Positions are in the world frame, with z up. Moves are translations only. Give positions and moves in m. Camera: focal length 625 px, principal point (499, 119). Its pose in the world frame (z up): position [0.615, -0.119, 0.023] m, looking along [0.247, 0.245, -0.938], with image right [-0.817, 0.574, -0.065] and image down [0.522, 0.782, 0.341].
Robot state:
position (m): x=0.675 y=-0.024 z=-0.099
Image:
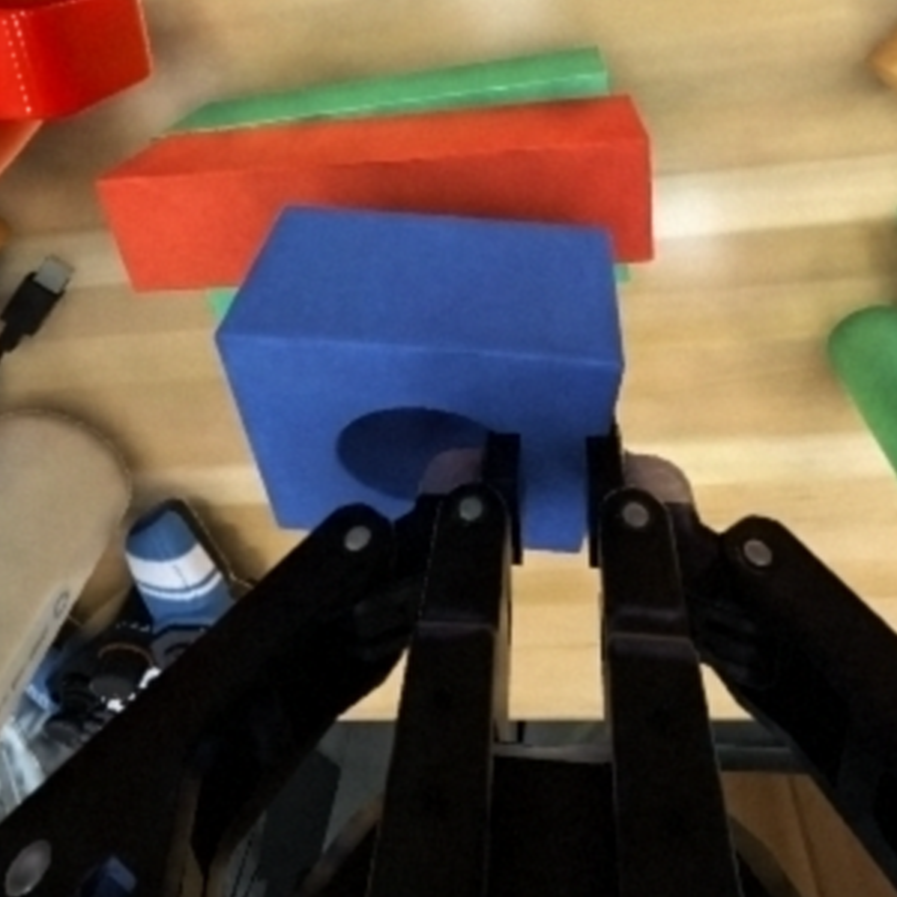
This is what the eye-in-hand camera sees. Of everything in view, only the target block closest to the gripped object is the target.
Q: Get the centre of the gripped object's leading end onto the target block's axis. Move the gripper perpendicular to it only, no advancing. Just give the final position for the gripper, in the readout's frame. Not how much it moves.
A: x=0.681 y=-0.054 z=-0.099
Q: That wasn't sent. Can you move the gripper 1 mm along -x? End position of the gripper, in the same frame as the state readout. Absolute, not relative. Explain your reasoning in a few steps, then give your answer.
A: Now at x=0.675 y=-0.024 z=-0.099
Move by x=-0.001 y=0.000 z=0.000
x: 0.675 - 0.001 = 0.674
y: -0.024 + 0.000 = -0.024
z: -0.099 + 0.000 = -0.099
=> x=0.674 y=-0.024 z=-0.099
